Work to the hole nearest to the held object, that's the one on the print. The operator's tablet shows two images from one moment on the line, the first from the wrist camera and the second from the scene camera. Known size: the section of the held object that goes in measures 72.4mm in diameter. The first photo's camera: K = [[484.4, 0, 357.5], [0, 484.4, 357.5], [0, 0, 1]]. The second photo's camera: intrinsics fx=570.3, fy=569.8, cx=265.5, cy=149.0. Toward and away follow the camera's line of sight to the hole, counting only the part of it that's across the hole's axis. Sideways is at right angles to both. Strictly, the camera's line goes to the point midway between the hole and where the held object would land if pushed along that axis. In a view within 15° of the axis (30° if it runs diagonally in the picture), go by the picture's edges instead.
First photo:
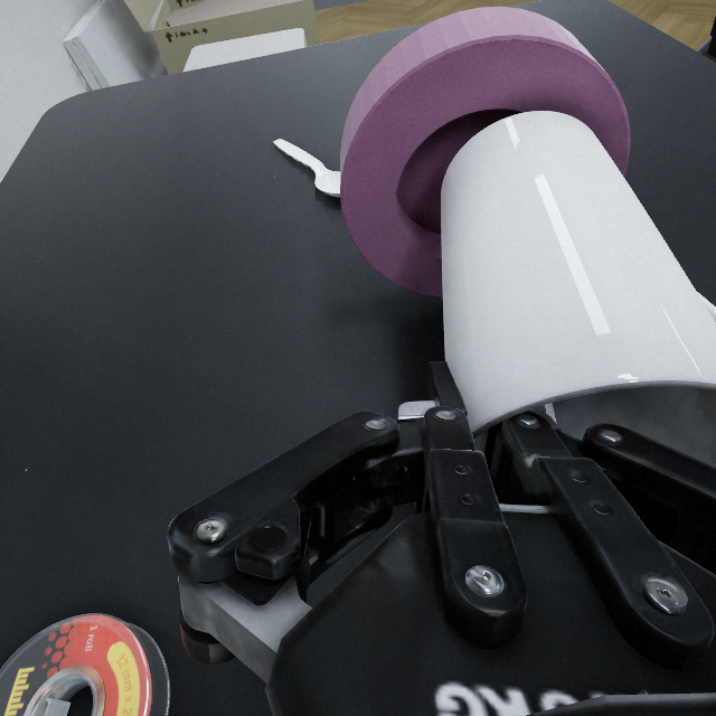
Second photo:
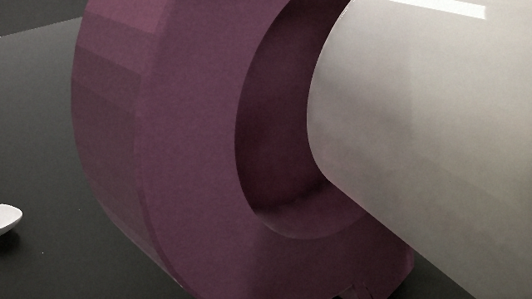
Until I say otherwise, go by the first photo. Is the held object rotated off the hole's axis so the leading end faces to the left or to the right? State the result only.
Right
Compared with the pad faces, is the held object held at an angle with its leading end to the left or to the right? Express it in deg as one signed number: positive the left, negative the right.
2
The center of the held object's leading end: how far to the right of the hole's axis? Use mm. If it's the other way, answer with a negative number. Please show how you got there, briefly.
Leading end at (518, 184), hole at (479, 195)
Gap along the axis ≈ 3.2 mm
Pushed straight in, it lands at (516, 180)
Its miss has a component of 39.7 px to the right
Scale that way ≈ 2.36 px/mm
Offset = 39.7 / 2.36 = 16.8 mm
=> 16.8
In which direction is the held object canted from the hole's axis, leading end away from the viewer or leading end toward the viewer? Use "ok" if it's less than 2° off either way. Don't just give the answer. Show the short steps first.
If it were straight, the held object would be seen about 36° from end-on
It's seen about 40° from end-on
Its tail end leans 40 - 36 = 4° away from the viewer, so its leading end points toward the viewer
=> Toward
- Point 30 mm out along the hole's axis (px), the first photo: (492, 235)
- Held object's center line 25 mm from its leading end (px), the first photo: (529, 222)
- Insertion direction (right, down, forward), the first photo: [-0.02, -0.77, 0.64]
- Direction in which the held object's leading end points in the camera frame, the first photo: [0.00, -0.83, 0.56]
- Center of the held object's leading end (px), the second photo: (395, 79)
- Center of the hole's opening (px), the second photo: (347, 110)
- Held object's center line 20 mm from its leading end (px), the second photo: (454, 104)
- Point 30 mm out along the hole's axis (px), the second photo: (440, 143)
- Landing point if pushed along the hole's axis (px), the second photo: (386, 76)
